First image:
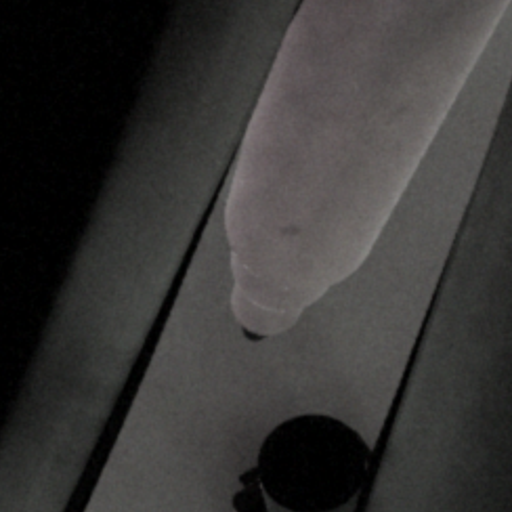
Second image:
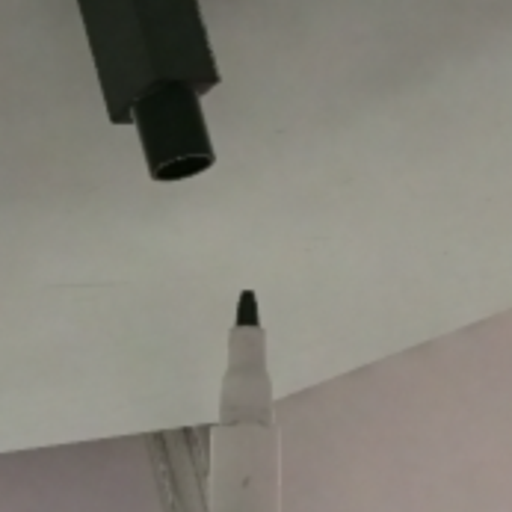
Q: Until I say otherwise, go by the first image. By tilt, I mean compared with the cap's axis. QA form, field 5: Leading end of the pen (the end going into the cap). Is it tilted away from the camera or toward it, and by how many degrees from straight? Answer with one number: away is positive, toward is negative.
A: 9°
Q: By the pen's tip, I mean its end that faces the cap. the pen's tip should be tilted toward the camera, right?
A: yes
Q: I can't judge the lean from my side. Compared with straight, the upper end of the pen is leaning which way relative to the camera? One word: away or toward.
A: toward
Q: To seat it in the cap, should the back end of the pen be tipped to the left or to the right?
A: left
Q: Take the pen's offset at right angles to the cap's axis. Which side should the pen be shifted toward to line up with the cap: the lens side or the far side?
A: the lens side
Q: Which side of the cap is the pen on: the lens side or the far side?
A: the far side
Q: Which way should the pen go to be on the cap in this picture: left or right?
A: right
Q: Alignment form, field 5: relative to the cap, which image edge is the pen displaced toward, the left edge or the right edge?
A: Left edge
